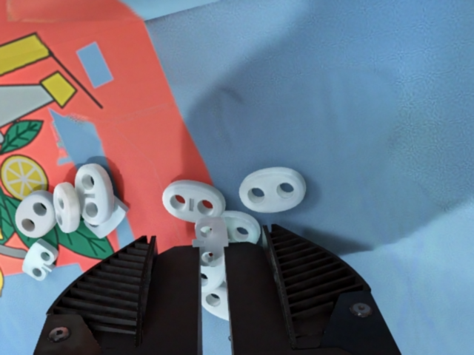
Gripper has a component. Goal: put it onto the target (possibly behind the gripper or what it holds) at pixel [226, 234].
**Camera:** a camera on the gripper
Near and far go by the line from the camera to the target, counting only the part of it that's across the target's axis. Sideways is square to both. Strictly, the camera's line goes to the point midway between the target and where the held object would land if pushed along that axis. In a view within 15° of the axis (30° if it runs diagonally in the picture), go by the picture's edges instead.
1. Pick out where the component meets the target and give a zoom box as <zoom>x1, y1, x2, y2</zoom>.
<zoom>120, 140, 290, 310</zoom>
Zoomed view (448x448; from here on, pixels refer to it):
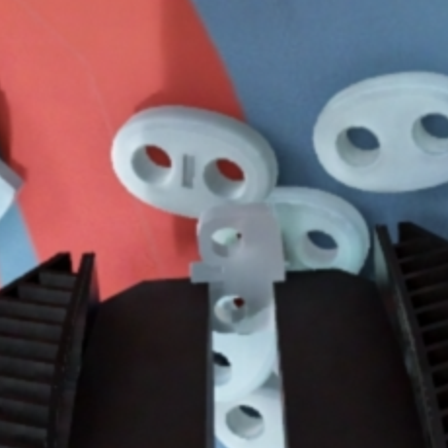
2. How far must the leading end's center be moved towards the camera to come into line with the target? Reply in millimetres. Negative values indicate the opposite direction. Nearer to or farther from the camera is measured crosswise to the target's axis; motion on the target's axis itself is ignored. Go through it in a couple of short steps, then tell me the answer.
Leading end at x=237, y=263, target at x=281, y=249
Gap along the axis ≈ 4.5 mm
Pushed straight on, it lands at x=246, y=246
Its miss has a component of 13.3 px further from the camera
Scale that way ≈ 6.19 px/mm
Offset = 13.3 / 6.19 = 2.1 mm
Answer: 2.1
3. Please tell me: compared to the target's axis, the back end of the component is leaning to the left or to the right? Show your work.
Leading end at x=237, y=263
10 mm back along its center line: x=239, y=305
If it were straight, that would be at x=214, y=303
The difference has a component of 22.9 px to the right
At about 7.95 px/mm, that's 22.9 / 7.95 = 2.9 mm
Its back end leans asin(2.9 / 10) = 17° that way, so its leading end points to the left
Answer: Right
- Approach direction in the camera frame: [0.24, -0.39, 0.89]
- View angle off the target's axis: 34°
